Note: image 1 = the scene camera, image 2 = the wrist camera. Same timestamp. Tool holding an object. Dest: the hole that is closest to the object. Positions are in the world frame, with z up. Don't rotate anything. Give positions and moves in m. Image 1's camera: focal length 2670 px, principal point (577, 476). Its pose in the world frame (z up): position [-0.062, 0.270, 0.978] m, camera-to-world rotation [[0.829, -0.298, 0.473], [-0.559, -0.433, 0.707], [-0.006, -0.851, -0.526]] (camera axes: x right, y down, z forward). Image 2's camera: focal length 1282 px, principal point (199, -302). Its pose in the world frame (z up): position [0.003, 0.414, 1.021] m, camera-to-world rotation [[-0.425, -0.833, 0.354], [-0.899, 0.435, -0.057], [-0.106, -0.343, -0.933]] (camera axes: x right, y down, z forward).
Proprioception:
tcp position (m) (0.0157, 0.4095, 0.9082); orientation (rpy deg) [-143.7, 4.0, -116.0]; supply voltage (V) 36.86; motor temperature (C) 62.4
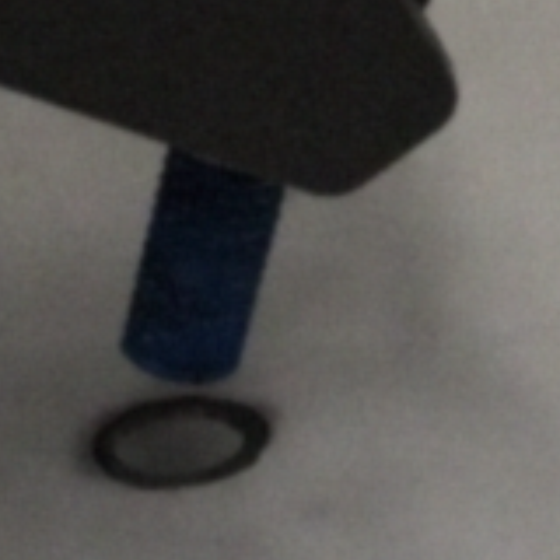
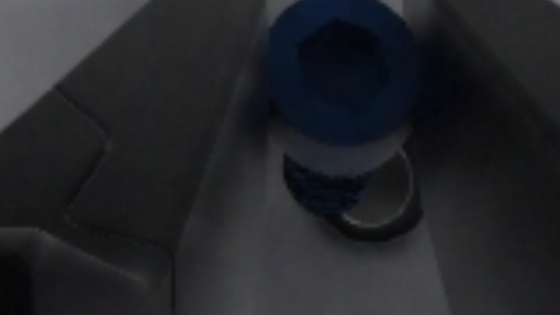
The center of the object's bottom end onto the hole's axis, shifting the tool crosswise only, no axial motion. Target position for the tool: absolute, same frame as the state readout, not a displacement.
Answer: (0.0134, 0.4060, 0.9082)

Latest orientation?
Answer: [-143.7, 4.0, -116.0]
